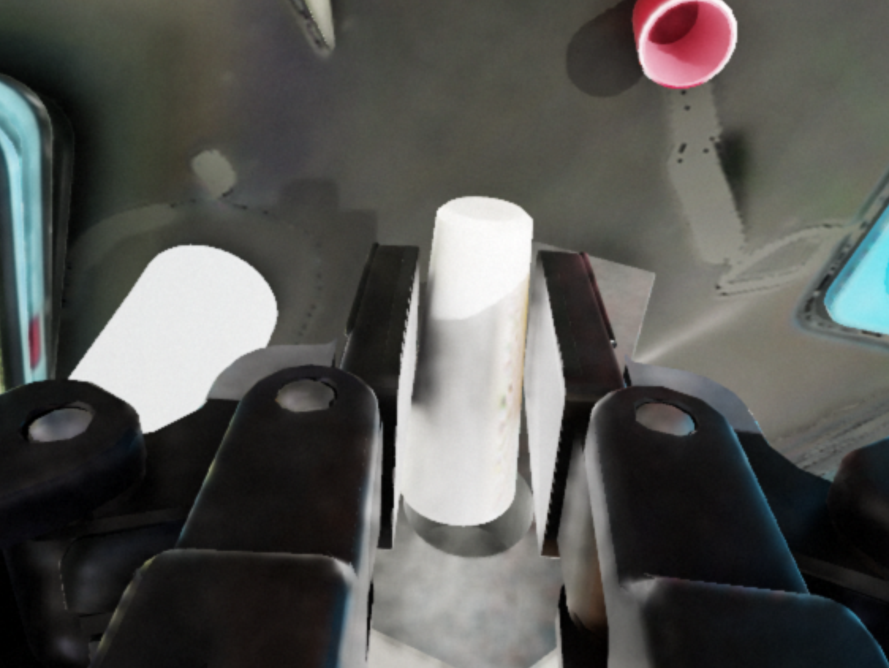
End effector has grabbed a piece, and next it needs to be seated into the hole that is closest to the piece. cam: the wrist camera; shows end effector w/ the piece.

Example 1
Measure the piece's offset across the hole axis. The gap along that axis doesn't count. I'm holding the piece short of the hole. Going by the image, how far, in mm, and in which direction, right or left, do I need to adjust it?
2 mm, right
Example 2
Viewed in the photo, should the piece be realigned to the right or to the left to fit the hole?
Right
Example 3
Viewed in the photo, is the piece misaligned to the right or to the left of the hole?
Left
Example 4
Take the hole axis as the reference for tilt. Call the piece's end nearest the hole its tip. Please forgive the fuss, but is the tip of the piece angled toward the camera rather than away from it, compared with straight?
Yes
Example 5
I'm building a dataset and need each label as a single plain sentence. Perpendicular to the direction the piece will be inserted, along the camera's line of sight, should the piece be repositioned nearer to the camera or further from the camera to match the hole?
It should be repositioned further from the camera.
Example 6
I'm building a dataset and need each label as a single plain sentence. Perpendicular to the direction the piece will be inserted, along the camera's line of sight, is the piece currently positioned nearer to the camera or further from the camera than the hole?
It is positioned nearer to the camera.
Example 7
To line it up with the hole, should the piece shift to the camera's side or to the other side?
the other side
